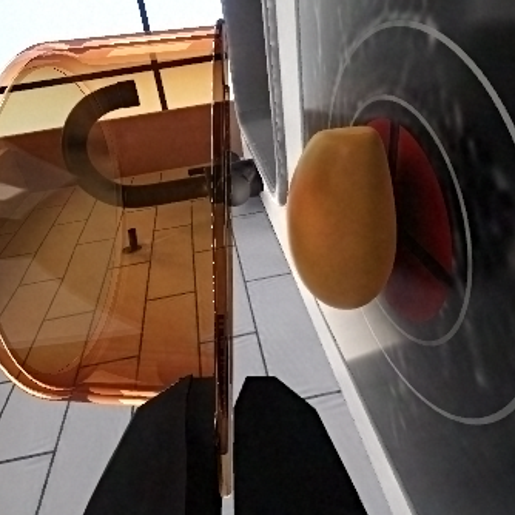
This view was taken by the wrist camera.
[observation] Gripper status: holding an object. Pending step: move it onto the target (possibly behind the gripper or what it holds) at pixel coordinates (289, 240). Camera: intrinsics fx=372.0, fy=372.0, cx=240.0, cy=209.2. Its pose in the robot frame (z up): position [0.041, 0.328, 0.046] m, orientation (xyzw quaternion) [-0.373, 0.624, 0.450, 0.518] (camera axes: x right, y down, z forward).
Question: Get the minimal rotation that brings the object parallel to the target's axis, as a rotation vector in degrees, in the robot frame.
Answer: [0, -10, 0]
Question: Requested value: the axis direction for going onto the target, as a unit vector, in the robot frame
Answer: [0.00, 0.00, -1.00]
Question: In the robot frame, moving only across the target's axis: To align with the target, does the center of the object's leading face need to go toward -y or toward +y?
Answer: +y
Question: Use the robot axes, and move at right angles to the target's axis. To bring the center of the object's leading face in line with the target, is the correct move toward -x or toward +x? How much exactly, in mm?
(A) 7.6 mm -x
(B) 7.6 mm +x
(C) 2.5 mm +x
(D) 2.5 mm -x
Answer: A
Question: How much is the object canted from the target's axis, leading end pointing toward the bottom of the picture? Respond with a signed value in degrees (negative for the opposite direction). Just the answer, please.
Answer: 9.3
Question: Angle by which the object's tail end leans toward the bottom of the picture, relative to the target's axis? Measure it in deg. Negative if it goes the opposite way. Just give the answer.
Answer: -9.3
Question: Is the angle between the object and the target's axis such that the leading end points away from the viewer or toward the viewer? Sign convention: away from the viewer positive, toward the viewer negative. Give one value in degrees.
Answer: -2.0
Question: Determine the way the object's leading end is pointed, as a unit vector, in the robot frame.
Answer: [-0.17, 0.01, -0.99]
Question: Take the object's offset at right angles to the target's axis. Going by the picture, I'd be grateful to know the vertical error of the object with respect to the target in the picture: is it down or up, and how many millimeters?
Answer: Up, 8.4 mm
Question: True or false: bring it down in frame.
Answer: True
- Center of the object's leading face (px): [230, 216]
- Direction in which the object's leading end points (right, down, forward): [1.00, -0.02, 0.01]
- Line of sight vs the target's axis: 80.1°
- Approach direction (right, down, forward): [0.98, -0.18, 0.06]
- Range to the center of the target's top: 9.4 cm
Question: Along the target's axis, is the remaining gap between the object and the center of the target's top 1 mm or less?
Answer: No
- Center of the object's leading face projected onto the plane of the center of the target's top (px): [284, 206]
